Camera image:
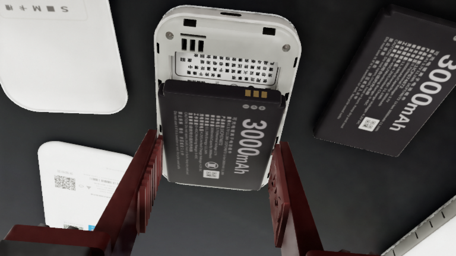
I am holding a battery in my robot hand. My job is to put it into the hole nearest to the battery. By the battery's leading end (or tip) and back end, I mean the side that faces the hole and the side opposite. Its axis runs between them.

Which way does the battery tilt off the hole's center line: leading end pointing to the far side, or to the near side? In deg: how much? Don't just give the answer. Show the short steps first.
If it were straight, the battery would be seen about 44° from end-on
It's seen about 58° from end-on
Its back end leans 58 - 44 = 14° to the far side, so its leading end points to the near side
Answer: near side, 14°
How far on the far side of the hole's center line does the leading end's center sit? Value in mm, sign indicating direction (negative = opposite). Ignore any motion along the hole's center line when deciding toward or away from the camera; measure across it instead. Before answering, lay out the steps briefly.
Leading end at [218, 137], hole at [219, 123]
Gap along the axis ≈ 14.6 mm
Pushed straight in, it lands at [220, 115]
Its miss has a component of 7.5 px to the near side
Scale that way ≈ 1.55 px/mm
Offset = 7.5 / 1.55 = 4.8 mm
Answer: -4.8
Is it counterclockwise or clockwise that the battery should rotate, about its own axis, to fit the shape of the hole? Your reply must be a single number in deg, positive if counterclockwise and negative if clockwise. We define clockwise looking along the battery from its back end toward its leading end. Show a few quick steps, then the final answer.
Across its leading end, its midline runs from [164, 131] to [271, 142]
Matched to the hole, that would run from [164, 131] to [271, 142]
So it's rolled about 0°
Answer: 0
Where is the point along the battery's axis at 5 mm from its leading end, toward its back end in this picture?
[217, 146]
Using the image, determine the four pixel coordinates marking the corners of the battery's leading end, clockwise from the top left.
[159, 77], [287, 90], [260, 179], [169, 170]
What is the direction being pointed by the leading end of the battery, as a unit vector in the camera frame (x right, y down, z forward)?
[0.07, -0.83, 0.56]
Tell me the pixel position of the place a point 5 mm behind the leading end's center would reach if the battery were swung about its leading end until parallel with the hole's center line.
[217, 144]
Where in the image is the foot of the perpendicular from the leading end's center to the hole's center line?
[217, 144]
